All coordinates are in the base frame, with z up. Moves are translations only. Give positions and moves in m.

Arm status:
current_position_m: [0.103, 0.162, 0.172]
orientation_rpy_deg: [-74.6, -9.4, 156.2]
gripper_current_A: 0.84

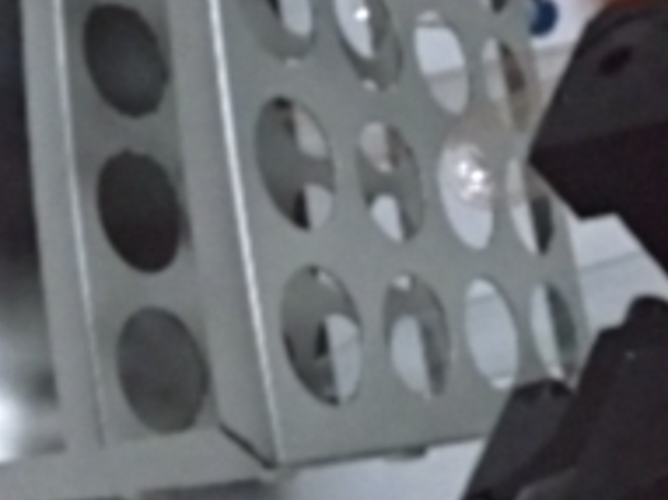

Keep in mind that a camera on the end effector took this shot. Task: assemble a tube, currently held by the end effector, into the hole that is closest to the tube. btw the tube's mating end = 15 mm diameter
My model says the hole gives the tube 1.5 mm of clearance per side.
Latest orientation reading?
[-74.6, -9.4, 156.2]

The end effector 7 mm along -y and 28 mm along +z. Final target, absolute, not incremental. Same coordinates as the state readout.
[0.103, 0.155, 0.200]
